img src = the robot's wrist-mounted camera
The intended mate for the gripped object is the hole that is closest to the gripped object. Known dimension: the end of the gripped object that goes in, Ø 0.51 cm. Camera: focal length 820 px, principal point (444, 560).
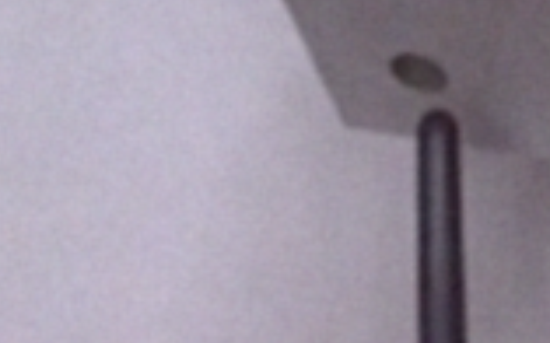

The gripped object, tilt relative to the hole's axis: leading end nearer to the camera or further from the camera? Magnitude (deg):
Nearer, 5°

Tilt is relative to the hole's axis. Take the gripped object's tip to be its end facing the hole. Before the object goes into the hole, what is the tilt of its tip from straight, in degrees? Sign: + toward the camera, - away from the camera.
+5°

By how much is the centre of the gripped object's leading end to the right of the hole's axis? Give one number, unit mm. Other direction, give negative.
+3

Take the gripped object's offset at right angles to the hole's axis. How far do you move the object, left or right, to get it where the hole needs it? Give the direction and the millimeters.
3 mm left

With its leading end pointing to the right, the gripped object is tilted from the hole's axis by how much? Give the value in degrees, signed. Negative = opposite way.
-16

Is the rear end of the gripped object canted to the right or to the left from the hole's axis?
Right

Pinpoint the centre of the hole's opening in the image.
(418, 73)

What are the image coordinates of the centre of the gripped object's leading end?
(437, 111)

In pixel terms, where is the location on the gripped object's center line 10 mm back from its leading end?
(439, 211)

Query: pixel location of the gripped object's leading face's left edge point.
(416, 110)

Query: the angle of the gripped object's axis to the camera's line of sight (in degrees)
68°

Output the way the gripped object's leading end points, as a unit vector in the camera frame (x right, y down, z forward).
[-0.03, -0.99, -0.11]

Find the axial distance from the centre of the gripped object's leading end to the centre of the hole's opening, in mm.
3 mm

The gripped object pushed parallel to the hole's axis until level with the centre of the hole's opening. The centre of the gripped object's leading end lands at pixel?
(444, 81)
